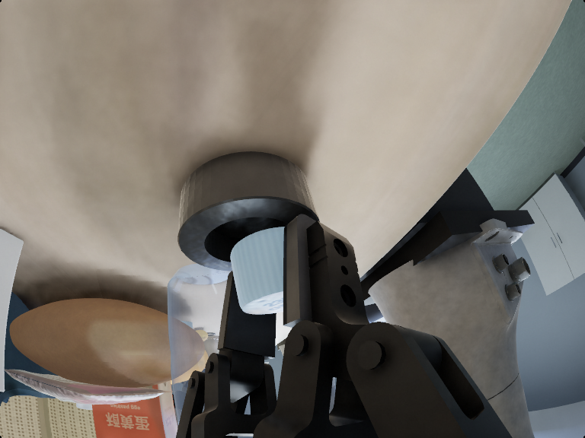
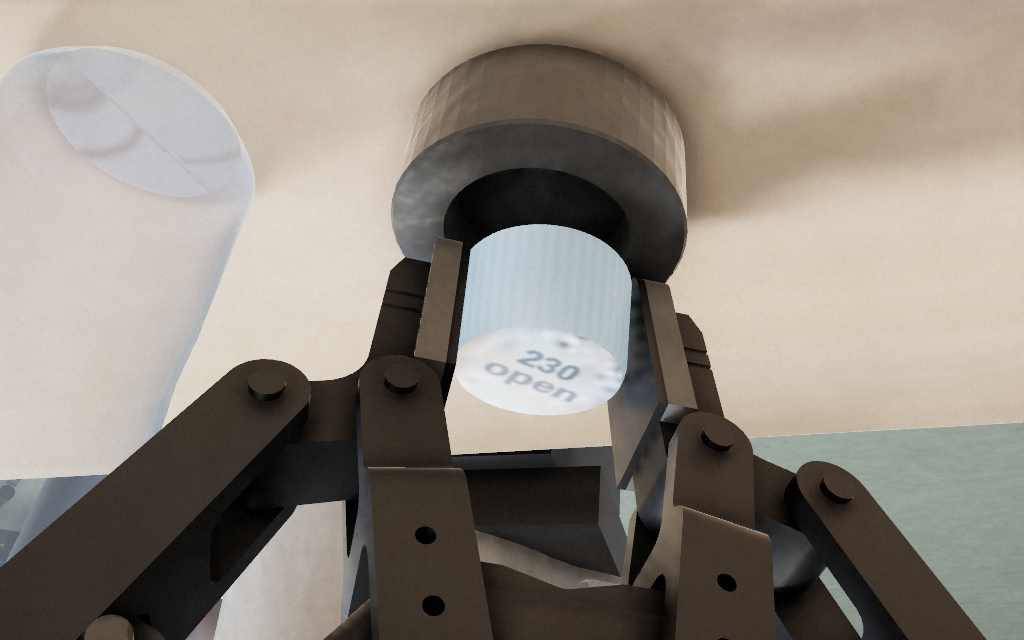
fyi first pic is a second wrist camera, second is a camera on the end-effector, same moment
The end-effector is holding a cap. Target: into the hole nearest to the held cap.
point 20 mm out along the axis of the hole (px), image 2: (527,320)
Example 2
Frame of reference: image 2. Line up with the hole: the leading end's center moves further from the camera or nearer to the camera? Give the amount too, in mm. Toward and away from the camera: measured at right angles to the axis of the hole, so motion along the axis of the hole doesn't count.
nearer, 8.2 mm
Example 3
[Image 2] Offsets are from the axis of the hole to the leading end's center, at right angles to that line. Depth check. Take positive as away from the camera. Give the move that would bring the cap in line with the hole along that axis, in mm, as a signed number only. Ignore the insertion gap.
-8.2
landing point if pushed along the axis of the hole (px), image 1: (271,242)
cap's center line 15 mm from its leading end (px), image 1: (280,284)
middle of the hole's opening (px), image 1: (250,243)
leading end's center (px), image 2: (545,278)
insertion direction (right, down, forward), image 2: [0.10, -0.79, 0.60]
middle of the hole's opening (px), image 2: (536,238)
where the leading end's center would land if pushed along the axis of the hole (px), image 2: (546,267)
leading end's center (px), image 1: (272,249)
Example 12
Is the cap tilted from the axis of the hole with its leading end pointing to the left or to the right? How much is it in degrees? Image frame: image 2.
left, 1 deg
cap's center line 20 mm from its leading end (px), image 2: (537,364)
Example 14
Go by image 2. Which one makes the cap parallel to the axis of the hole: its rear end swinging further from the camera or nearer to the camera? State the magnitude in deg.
nearer, 3 deg
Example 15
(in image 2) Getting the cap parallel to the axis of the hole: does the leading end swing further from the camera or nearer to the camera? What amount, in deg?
further, 3 deg
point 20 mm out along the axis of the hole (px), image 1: (256,291)
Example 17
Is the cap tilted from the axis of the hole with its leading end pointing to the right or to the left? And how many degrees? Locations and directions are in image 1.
left, 3 deg
